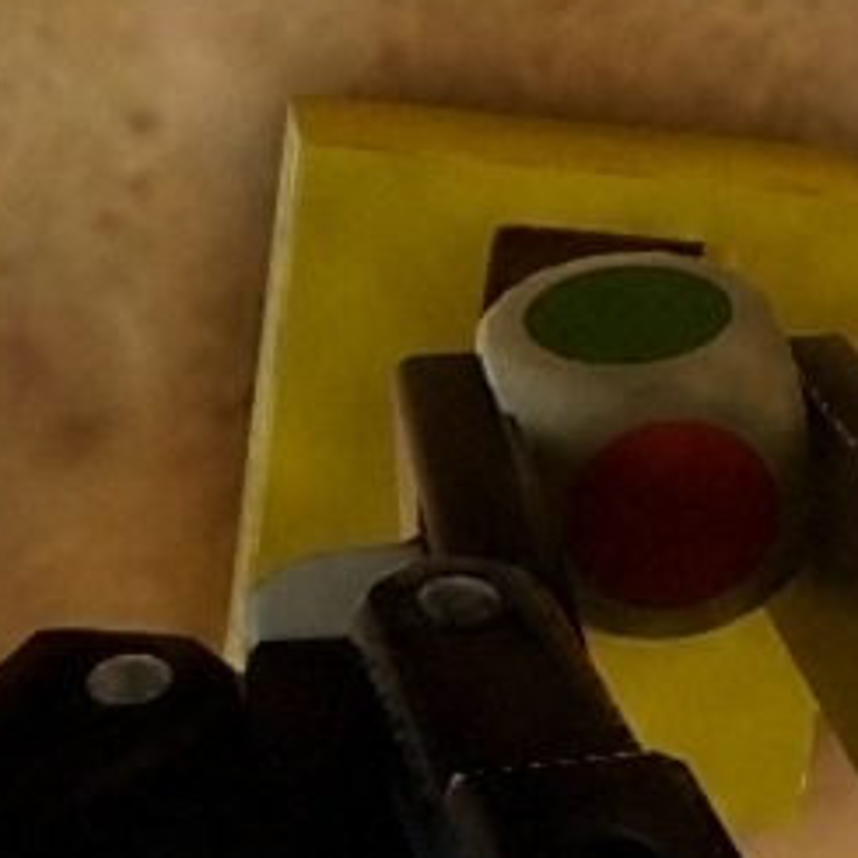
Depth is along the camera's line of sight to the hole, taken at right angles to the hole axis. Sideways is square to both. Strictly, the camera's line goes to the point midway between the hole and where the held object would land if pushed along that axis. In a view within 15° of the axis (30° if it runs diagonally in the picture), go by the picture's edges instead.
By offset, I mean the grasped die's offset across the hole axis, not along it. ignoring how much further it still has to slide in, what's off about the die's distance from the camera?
it's too close
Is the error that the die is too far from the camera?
No
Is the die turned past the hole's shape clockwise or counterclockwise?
counterclockwise
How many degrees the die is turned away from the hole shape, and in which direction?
15° counterclockwise
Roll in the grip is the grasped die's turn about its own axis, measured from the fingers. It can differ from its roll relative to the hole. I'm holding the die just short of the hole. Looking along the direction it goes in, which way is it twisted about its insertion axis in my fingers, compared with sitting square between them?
Counterclockwise
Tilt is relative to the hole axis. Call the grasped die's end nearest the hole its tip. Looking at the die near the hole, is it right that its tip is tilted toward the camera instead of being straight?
Yes
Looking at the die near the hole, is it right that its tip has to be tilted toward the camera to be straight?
No
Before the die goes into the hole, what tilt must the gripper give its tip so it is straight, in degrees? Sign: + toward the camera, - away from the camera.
-7°
